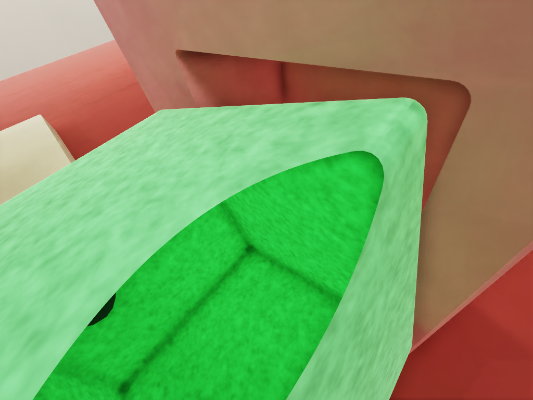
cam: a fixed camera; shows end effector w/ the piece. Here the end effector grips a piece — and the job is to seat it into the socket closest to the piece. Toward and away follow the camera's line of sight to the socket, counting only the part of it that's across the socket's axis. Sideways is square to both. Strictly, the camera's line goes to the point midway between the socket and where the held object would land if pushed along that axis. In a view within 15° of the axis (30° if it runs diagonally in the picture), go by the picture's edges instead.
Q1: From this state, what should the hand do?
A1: Swing the piece's rear end 4° up in the image, pivoting on its leading end. Turn it 12° clockwise, as seen from its rear end. Shift the piece 5.7 mm up in the image. Then push it straight in.
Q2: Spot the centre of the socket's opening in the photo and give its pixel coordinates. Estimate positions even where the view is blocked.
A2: [282, 187]
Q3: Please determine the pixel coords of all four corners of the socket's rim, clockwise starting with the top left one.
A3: [172, 48], [480, 83], [378, 308], [239, 210]
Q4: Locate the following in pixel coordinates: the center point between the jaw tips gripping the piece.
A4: [163, 367]
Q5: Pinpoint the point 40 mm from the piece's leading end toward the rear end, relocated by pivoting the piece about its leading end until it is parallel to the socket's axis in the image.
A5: [126, 371]
